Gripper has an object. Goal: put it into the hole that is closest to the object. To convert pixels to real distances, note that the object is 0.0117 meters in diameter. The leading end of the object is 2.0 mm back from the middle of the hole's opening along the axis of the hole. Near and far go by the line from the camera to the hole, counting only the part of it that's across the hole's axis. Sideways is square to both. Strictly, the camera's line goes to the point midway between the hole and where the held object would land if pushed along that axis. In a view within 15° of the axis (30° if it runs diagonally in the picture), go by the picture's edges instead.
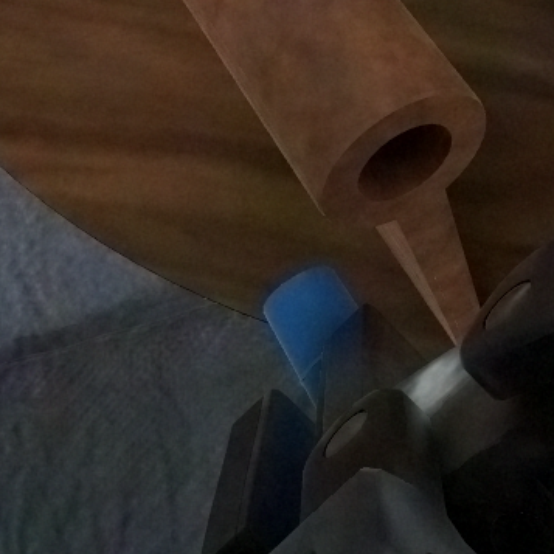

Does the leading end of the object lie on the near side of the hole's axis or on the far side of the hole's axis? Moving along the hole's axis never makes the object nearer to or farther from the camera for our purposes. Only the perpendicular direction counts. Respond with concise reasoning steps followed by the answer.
Leading end at (298, 290), hole at (405, 163)
Gap along the axis ≈ 2.0 mm
Pushed straight in, it lands at (290, 278)
Its miss has a component of 31.6 px to the far side
Scale that way ≈ 3.92 px/mm
Offset = 31.6 / 3.92 = 8.1 mm
So: far side

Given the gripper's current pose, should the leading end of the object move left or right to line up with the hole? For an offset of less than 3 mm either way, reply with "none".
right

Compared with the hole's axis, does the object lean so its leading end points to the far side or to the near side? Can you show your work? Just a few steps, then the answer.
If it were straight, the object would be seen about 63° from end-on
It's seen about 70° from end-on
Its tail end leans 70 - 63 = 7° to the far side, so its leading end points to the near side
So: near side
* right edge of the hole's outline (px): (450, 132)
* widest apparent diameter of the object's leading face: 83 px
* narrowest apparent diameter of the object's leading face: 29 px
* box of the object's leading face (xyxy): [262, 264, 333, 315]
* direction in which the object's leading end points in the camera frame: [-0.47, -0.69, 0.55]
